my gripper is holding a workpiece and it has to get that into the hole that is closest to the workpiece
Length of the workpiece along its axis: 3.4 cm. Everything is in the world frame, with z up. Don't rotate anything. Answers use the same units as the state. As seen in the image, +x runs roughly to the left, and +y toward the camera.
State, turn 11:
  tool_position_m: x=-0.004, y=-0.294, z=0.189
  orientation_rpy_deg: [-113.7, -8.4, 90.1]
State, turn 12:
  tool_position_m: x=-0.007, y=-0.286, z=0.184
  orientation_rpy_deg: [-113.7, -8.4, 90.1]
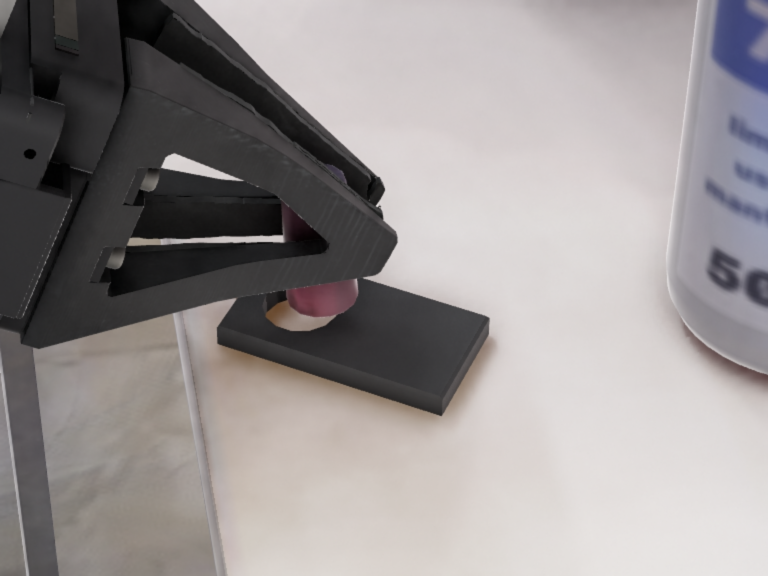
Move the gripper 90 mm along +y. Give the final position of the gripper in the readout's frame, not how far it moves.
x=-0.007, y=-0.196, z=0.184
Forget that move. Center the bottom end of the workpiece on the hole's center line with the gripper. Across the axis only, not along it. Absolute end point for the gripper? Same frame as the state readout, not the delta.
x=-0.003, y=-0.292, z=0.184
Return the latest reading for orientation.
[-113.7, -8.4, 90.1]
